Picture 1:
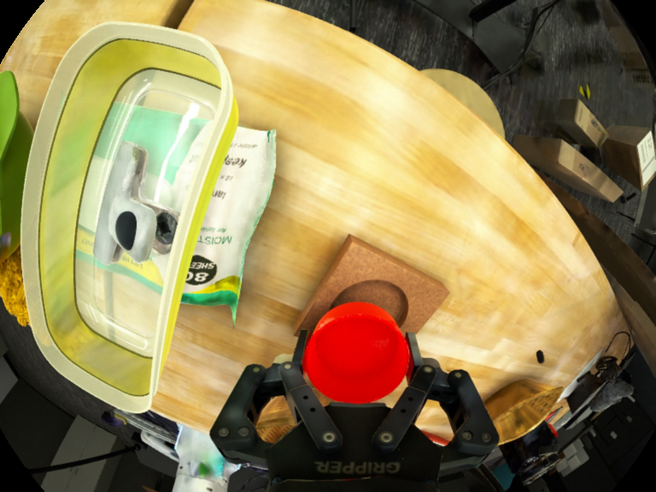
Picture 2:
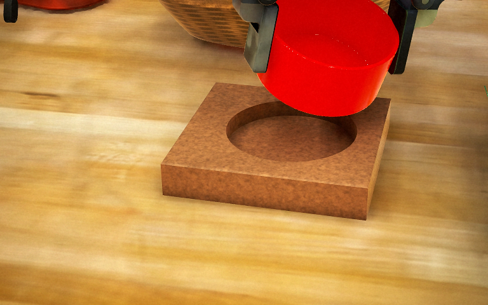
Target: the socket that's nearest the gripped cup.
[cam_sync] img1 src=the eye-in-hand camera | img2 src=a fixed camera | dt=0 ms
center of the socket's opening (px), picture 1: (369, 315)
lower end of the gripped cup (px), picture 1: (356, 342)
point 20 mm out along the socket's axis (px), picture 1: (373, 329)
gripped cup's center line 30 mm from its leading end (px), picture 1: (357, 360)
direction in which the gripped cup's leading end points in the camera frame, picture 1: [0.09, -0.07, 0.99]
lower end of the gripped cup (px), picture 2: (316, 74)
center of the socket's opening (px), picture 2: (291, 129)
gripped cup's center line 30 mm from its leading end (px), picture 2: (330, 31)
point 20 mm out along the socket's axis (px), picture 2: (291, 96)
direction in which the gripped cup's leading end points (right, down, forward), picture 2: [-0.19, 0.69, 0.70]
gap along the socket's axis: 30 mm
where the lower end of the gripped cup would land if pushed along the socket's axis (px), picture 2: (314, 122)
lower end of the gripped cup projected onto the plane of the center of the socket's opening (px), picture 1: (352, 320)
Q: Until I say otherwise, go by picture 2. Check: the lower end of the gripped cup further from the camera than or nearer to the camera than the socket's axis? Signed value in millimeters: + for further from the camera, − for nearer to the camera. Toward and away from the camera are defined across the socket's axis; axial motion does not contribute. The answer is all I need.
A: +9
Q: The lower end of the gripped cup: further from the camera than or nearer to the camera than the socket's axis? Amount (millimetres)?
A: further, 9 mm
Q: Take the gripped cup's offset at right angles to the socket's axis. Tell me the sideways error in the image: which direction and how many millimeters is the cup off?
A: Right, 13 mm
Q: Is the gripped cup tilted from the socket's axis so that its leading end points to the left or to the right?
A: left
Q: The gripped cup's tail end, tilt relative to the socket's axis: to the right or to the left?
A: right
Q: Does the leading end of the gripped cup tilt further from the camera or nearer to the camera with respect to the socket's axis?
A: further
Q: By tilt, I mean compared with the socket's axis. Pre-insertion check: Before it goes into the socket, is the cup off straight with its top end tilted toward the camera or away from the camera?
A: Its top end is tilted 15° toward the camera.
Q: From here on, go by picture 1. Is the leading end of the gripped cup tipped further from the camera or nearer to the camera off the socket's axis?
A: further
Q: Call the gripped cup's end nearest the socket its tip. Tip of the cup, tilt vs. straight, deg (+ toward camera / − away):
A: -20°
